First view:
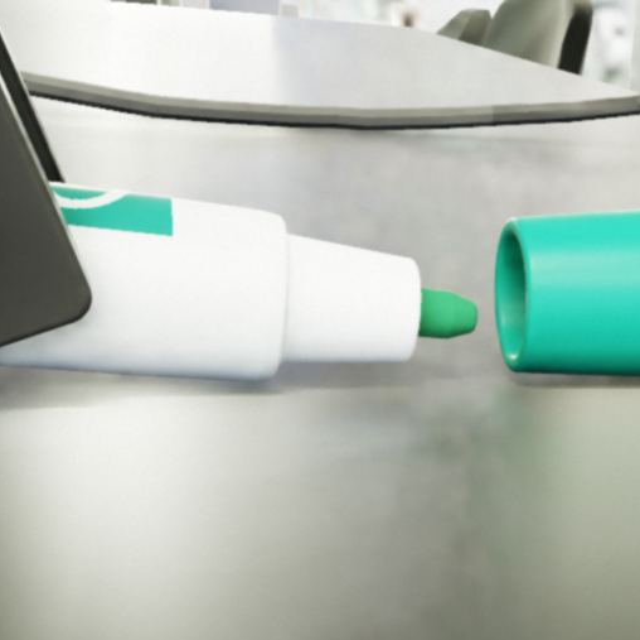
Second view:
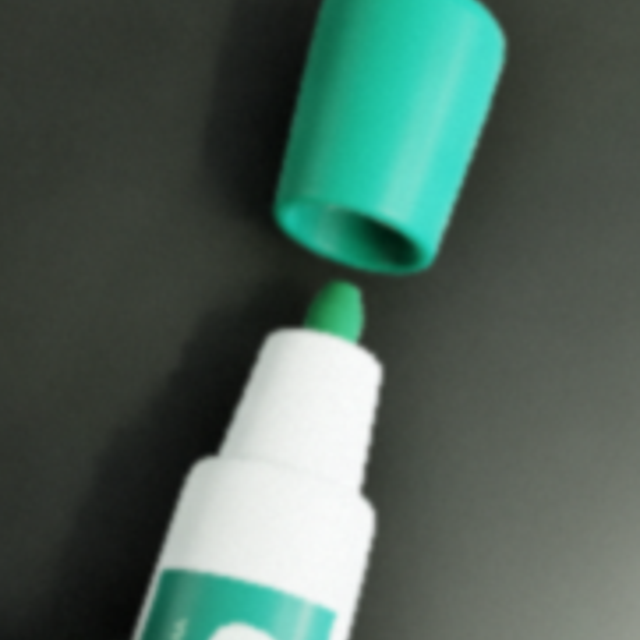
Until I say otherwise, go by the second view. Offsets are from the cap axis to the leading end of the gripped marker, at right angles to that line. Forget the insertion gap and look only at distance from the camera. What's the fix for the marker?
Move it toward the camera.
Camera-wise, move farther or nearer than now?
Nearer
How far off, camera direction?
2 mm too far from the camera.
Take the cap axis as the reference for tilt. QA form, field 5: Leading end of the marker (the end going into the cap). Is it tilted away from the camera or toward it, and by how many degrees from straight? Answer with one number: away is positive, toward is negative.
5°
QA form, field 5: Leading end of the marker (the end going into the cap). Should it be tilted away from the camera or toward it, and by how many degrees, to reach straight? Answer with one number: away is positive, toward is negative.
-5°
